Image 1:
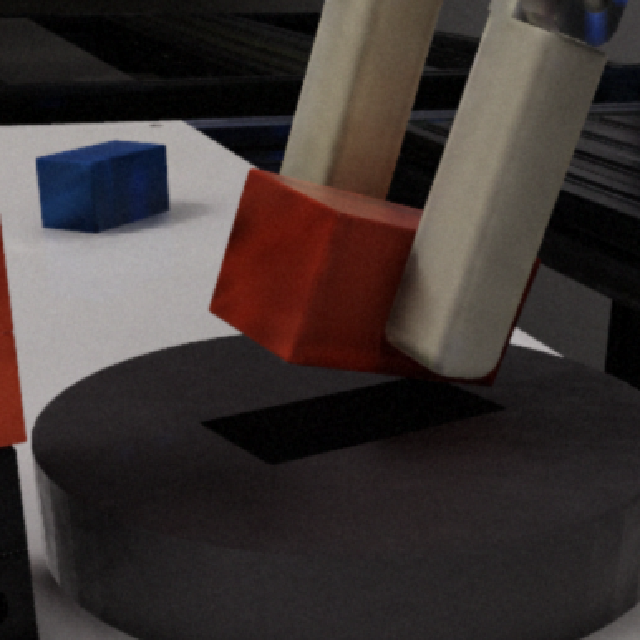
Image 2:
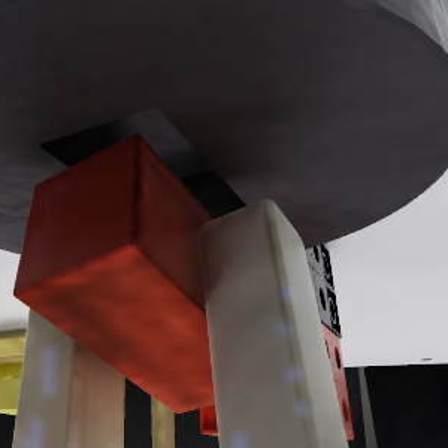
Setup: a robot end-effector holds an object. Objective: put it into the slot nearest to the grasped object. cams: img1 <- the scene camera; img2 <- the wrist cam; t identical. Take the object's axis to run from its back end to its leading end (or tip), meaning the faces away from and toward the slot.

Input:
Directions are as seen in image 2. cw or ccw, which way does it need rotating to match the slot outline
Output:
cw

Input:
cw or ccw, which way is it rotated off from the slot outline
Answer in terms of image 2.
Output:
ccw

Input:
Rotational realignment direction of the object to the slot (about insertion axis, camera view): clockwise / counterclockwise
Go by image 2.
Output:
clockwise

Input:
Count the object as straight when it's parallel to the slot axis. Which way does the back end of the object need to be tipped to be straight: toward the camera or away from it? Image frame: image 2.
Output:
The back end needs to be tipped away from the camera.
